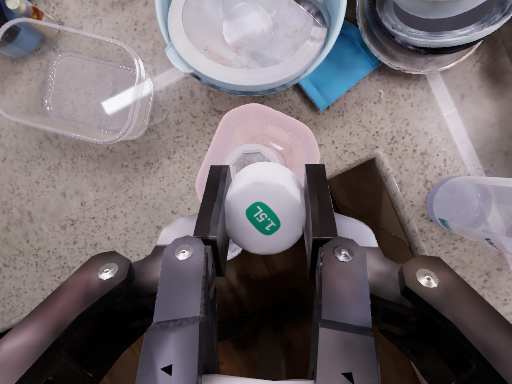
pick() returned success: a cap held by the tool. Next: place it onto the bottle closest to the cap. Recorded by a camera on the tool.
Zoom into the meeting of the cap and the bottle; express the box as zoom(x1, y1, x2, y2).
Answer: zoom(220, 120, 350, 250)
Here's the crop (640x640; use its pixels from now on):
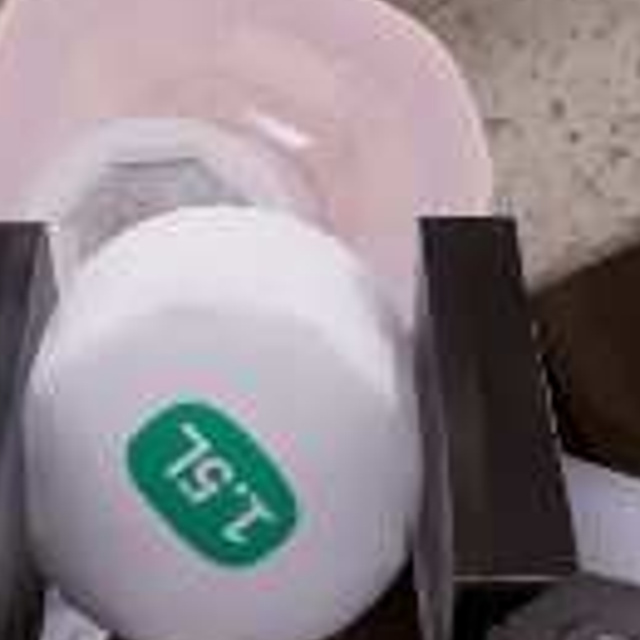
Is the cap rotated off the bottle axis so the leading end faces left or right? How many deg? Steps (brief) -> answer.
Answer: Leading end at (226, 385)
20 mm back along its center line: (215, 481)
If it were straight, that would be at (223, 418)
The difference has a component of 7.1 px left
At about 14.12 px/mm, that's 7.1 / 14.12 = 0.5 mm
Its tail end leans asin(0.5 / 20) = 1° that way, so its leading end points right
Answer: 1° right
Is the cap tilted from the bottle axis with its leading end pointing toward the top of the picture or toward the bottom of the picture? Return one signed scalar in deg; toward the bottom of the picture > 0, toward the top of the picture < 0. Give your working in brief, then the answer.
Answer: Leading end at (226, 385)
20 mm back along its center line: (215, 481)
If it were straight, that would be at (223, 418)
The difference has a component of 64.7 px toward the bottom of the picture
At about 13.97 px/mm, that's 64.7 / 13.97 = 4.6 mm
Its tail end leans asin(4.6 / 20) = 13° that way, so its leading end points toward the top of the picture
Answer: -13
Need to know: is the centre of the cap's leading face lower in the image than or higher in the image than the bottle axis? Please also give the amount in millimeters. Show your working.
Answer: Leading end at (226, 385), bottle at (161, 262)
Gap along the axis ≈ 28.5 mm
Pushed straight on, it lands at (230, 353)
Its miss has a component of 90.9 px toward the bottom of the picture
Scale that way ≈ 9.69 px/mm
Offset = 90.9 / 9.69 = 9.4 mm
Answer: 9.4 mm lower
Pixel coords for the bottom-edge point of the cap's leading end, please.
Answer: (228, 555)
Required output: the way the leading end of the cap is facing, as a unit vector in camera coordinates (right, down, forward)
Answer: [0.07, -0.32, 0.94]
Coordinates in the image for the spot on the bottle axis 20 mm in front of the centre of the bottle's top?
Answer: (148, 269)
